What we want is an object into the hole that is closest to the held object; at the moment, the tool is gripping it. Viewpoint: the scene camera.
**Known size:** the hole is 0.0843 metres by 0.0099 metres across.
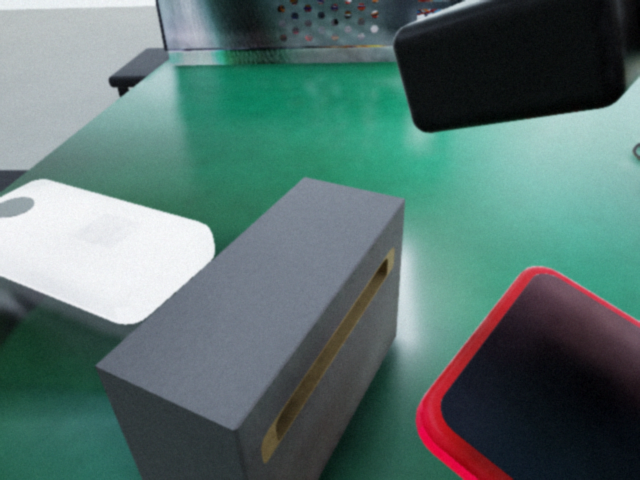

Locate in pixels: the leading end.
(476, 329)
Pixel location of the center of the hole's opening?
(341, 334)
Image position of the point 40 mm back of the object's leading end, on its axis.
(601, 416)
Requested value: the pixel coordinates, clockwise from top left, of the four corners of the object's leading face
(528, 261), (518, 277), (409, 416), (417, 402)
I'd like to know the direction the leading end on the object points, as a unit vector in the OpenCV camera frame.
[-0.76, -0.54, 0.37]
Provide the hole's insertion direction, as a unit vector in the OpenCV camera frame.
[-0.89, -0.24, 0.40]
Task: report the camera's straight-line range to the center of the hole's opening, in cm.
17.9 cm
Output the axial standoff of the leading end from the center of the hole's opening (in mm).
41 mm
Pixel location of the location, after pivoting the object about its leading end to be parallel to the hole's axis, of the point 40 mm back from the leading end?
(622, 374)
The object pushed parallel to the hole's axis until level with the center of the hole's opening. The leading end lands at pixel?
(352, 292)
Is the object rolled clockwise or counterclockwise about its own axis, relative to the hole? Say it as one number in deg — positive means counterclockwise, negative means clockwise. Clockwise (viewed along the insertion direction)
2.0
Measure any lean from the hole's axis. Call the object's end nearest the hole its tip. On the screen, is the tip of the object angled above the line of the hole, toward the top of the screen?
Yes
